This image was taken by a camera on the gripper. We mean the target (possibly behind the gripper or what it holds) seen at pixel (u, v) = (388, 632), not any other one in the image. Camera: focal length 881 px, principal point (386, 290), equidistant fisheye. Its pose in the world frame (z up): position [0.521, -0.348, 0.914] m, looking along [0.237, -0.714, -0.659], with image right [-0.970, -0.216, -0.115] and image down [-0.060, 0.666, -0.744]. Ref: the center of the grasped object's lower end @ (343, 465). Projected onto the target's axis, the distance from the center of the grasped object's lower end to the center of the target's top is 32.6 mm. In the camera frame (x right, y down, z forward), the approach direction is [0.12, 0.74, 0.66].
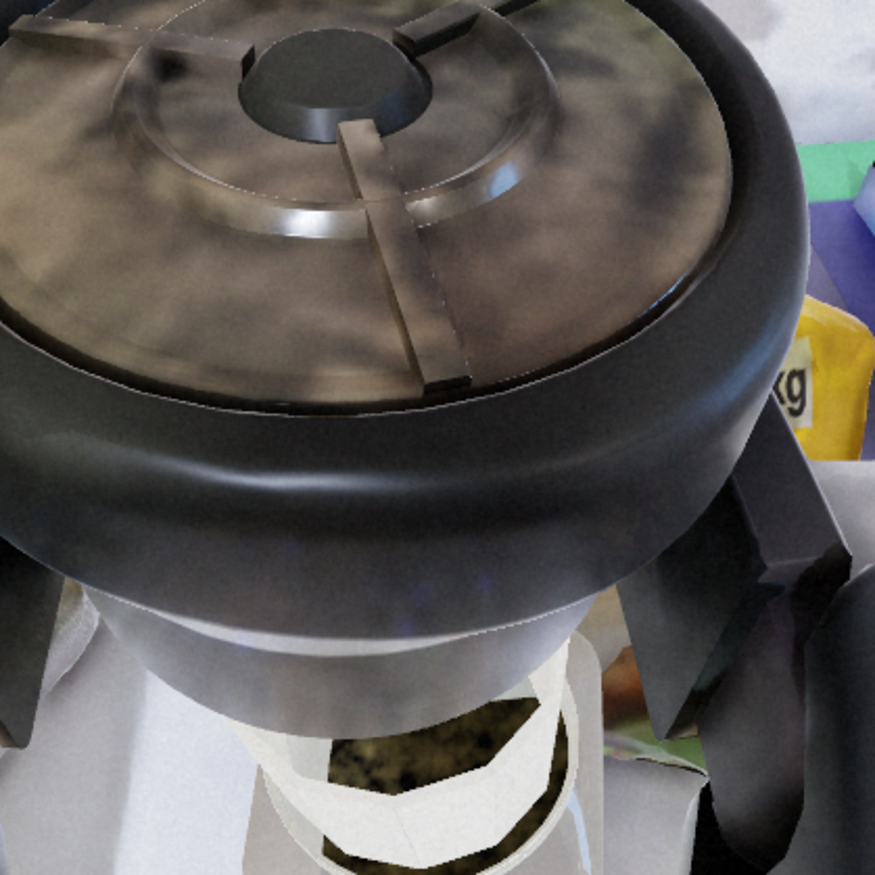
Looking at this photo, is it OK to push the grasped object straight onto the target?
No. Swing the grasped object's rear end 7° left and 7° farther from the camera, pivoting on its lower end. Then guide it straight on.

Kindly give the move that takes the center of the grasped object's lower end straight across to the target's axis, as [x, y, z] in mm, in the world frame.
[0.1, -0.4, 0.0]

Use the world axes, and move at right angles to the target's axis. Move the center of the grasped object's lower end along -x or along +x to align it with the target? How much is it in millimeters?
0.1 mm +x

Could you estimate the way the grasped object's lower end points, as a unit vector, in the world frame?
[0.15, -0.06, -0.99]

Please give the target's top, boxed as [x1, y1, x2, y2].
[210, 488, 570, 802]

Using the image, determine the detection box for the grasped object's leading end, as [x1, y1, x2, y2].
[68, 267, 620, 739]

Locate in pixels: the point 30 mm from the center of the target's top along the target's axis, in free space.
(348, 479)

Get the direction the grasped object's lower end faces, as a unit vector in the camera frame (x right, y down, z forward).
[-0.02, 0.69, 0.73]

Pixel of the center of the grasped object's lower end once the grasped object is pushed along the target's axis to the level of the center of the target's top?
(388, 636)

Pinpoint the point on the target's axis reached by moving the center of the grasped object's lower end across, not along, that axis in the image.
(344, 461)

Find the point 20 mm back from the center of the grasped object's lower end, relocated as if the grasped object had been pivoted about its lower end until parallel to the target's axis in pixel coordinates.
(299, 286)
